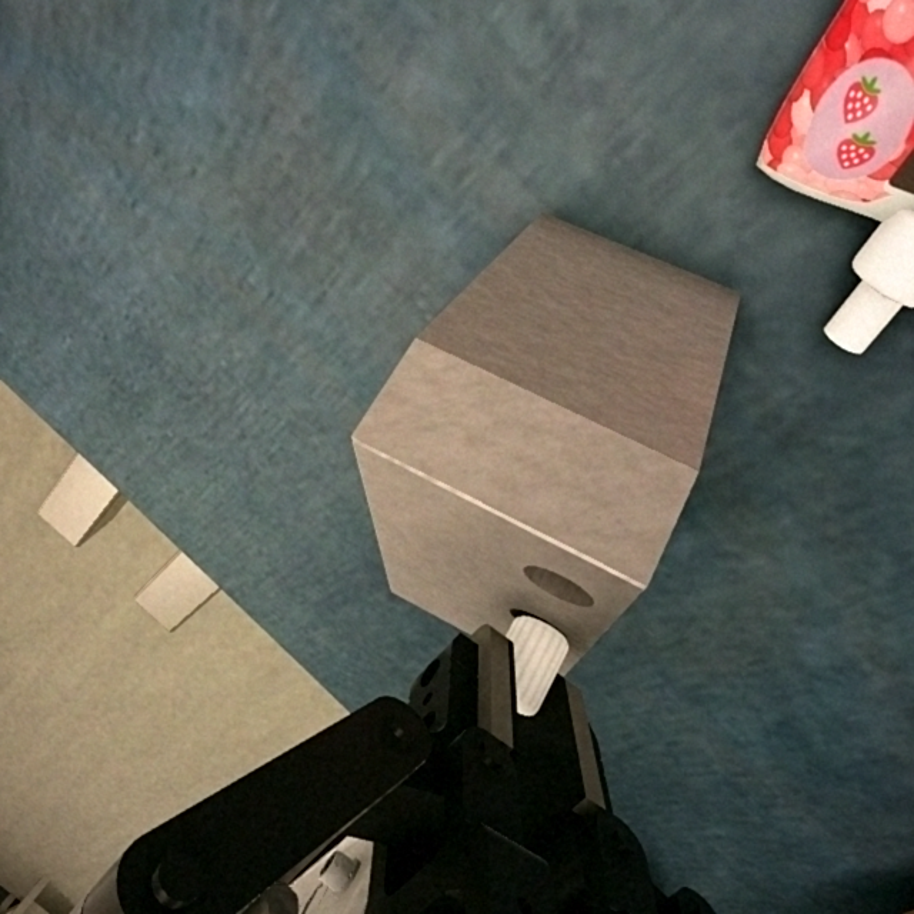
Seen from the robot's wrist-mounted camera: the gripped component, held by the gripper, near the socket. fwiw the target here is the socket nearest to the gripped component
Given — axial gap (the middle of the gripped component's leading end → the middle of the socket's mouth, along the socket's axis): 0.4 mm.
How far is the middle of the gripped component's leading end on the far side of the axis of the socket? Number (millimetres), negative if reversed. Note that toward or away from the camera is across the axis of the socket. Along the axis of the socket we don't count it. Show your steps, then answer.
Leading end at (543, 629), socket at (538, 625)
Gap along the axis ≈ 0.4 mm
Pushed straight in, it lands at (544, 627)
Its miss has a component of 0.7 px towards the camera
Scale that way ≈ 1.01 px/mm
Offset = 0.7 / 1.01 = 0.7 mm
Answer: -0.7
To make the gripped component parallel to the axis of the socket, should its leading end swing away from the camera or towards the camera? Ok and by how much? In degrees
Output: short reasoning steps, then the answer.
If it were straight, the gripped component would be seen about 77° from end-on
It's seen about 75° from end-on
Its back end leans 77 - 75 = 2° towards the camera, so its leading end points away from the camera
Answer: Towards, 2°
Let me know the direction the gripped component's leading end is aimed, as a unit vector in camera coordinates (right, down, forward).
[0.49, -0.78, 0.39]
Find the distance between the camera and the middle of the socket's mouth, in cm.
18.7 cm
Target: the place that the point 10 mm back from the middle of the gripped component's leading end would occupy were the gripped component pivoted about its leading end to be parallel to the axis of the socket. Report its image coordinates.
(524, 669)
